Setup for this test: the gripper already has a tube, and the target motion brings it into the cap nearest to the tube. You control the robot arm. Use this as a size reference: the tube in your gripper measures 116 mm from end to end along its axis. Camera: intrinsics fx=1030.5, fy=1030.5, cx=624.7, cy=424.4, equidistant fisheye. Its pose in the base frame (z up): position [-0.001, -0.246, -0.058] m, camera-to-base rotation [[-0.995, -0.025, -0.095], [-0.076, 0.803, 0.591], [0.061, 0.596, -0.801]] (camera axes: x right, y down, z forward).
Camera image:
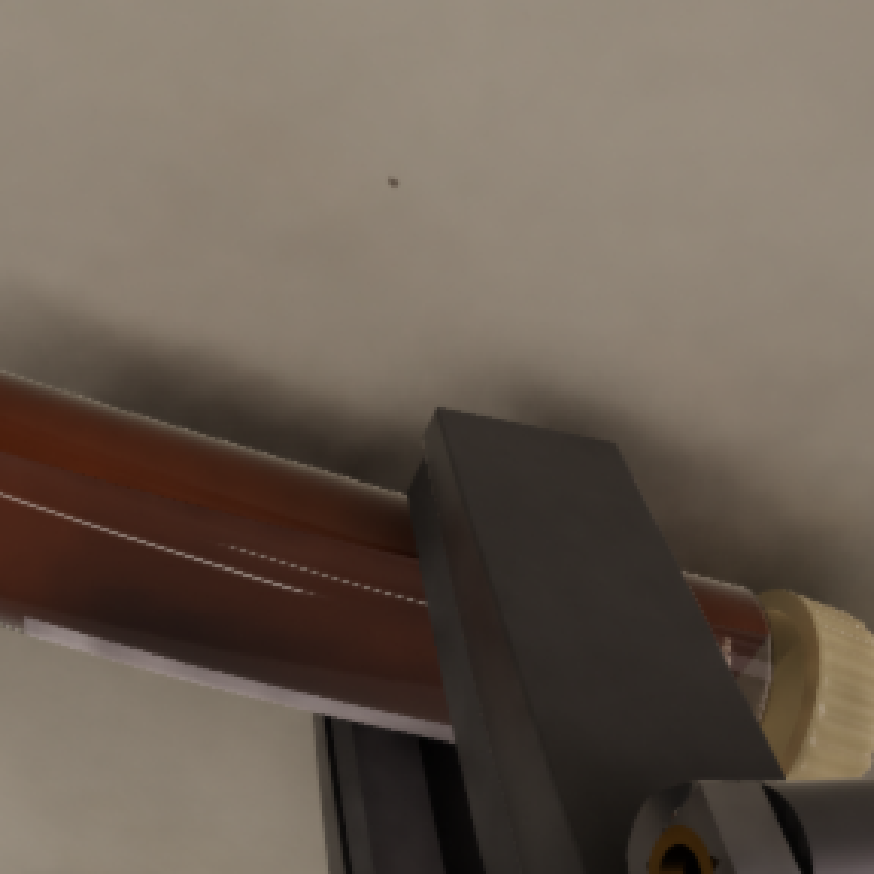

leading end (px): [715, 685]
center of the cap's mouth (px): [742, 707]
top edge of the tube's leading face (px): [738, 585]
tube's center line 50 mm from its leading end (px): [349, 601]
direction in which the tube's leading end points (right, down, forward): [0.88, 0.29, 0.38]
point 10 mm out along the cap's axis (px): [679, 688]
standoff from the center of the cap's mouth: 5 mm
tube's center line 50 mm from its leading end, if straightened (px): [358, 561]
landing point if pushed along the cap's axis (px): [745, 694]

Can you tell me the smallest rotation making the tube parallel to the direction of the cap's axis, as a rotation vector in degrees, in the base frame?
[2, 5, -2]

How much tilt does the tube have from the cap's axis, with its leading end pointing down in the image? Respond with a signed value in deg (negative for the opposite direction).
-6

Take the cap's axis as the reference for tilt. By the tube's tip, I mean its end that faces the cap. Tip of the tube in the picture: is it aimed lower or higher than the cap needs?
higher

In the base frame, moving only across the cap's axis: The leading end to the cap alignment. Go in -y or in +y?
+y

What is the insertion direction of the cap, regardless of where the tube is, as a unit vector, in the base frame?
[-0.91, 0.42, 0.02]

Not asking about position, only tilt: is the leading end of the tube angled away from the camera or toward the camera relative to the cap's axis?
away

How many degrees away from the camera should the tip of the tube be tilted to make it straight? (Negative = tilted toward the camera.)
-3°
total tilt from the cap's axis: 6 degrees
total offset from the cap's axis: 2 mm
